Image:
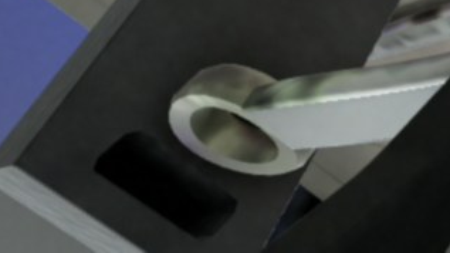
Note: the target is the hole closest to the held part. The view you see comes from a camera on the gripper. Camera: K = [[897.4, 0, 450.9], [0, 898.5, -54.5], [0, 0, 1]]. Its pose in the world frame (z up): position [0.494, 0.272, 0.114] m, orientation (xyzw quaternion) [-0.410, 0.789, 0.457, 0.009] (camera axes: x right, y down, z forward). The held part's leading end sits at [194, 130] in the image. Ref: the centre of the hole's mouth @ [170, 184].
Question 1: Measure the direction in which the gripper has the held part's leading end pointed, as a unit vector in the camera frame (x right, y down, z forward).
[-0.83, 0.25, 0.49]

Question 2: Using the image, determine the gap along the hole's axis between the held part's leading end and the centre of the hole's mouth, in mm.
7.3 mm

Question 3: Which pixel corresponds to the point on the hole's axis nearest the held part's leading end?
[188, 182]

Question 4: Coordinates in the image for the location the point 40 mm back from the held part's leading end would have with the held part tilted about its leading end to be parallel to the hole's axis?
[323, 101]

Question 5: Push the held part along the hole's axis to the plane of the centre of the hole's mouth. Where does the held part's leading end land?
[176, 134]

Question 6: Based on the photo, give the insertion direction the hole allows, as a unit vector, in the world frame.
[0.00, 1.00, 0.00]

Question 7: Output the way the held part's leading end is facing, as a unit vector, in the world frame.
[0.21, 0.95, 0.22]

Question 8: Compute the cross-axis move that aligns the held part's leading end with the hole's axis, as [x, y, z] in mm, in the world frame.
[-4.1, 0.0, 7.4]

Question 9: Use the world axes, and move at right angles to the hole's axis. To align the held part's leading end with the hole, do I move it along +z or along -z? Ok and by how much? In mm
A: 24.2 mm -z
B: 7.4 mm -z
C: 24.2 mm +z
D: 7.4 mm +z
D

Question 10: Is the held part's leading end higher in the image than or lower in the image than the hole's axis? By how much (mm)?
higher, 8.1 mm

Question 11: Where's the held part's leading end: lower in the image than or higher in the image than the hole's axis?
higher

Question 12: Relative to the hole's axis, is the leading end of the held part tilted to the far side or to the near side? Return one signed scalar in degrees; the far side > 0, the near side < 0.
-18

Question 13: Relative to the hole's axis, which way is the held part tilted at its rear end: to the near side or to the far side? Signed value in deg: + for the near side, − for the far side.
-18

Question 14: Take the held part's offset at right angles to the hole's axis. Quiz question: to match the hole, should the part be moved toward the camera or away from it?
Toward it

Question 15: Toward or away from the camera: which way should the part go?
Toward the camera

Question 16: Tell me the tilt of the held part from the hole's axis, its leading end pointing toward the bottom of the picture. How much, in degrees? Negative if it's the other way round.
1

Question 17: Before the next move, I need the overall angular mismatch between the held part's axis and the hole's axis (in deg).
18°
